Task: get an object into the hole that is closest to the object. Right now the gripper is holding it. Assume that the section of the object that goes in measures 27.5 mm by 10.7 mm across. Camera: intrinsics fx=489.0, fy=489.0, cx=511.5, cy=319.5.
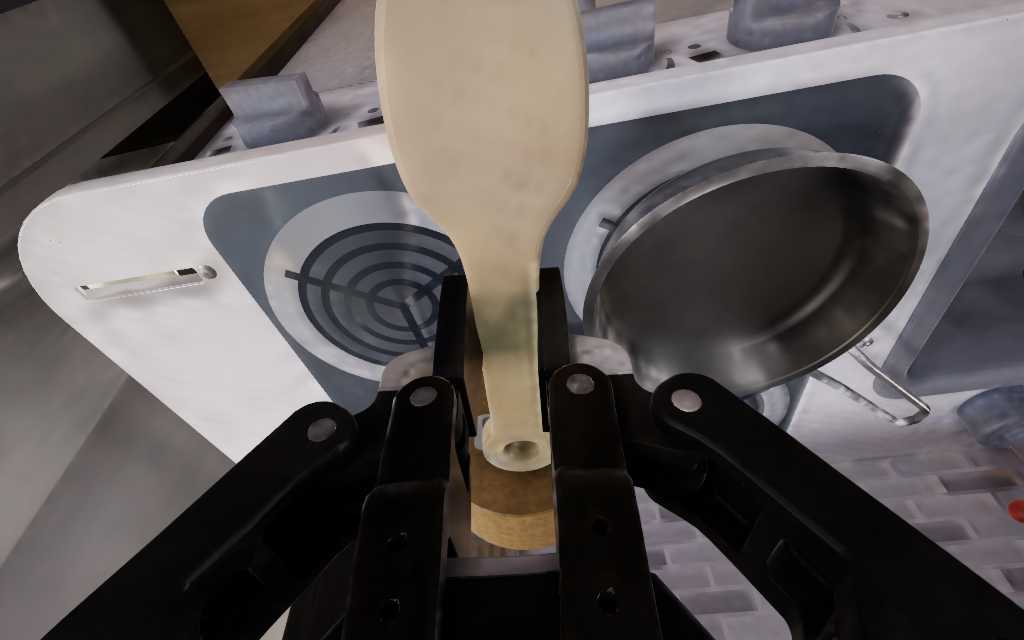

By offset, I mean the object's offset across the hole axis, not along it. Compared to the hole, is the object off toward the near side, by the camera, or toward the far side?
Toward the near side, 14.0 mm.

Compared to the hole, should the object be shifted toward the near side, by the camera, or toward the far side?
Toward the far side, 14.0 mm.

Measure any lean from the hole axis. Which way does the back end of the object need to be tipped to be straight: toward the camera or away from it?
The back end needs to be tipped toward the camera.
